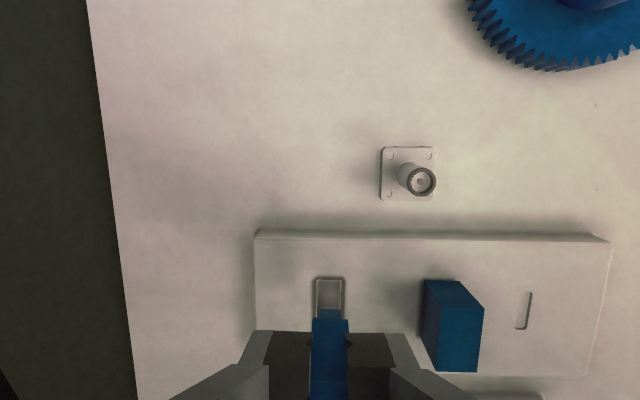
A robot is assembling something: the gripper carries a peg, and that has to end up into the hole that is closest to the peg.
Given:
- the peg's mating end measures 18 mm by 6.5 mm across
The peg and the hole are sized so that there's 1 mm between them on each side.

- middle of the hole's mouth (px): (328, 307)
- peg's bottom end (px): (329, 338)
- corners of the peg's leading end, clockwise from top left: (319, 308), (341, 309), (340, 367), (318, 367)
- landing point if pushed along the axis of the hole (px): (329, 307)
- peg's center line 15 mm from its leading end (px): (329, 369)
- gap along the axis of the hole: 17 mm
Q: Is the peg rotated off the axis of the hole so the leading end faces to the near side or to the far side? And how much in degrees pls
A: 7 degrees to the far side
